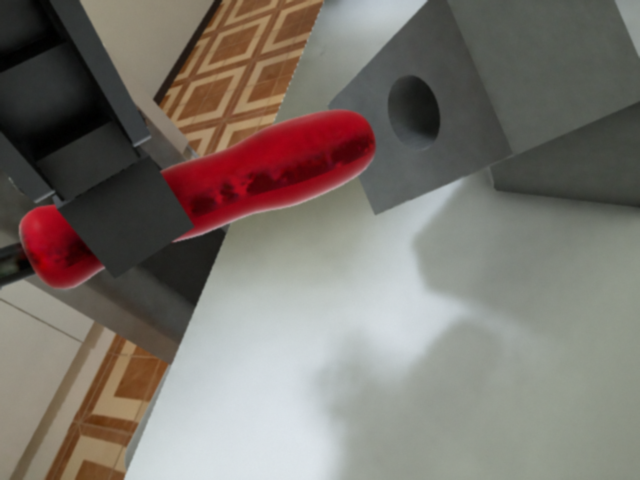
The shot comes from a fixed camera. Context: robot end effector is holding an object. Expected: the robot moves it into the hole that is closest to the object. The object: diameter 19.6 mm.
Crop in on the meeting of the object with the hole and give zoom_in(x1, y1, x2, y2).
zoom_in(180, 0, 570, 390)
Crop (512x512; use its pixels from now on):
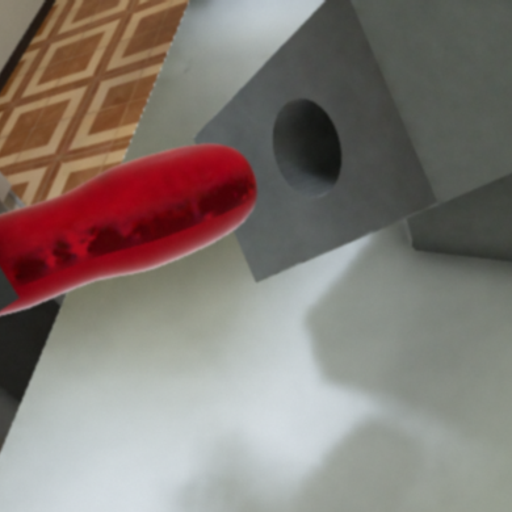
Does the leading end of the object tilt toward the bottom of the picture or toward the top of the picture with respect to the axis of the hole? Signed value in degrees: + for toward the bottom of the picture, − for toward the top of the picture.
-1
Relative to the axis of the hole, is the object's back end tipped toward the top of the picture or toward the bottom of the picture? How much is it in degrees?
Down, 1°
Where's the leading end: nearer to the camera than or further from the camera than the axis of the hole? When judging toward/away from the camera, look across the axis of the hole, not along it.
Further
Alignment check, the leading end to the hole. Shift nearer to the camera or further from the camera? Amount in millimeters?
Nearer, 2.2 mm
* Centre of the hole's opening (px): [305, 149]
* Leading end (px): [243, 178]
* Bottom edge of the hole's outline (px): [318, 197]
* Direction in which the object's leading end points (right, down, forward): [0.83, -0.37, 0.41]
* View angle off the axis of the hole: 50°
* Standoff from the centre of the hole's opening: 15.2 mm
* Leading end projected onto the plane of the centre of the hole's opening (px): [300, 159]
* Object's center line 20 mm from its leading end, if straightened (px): [157, 207]
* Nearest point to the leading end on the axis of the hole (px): [246, 168]
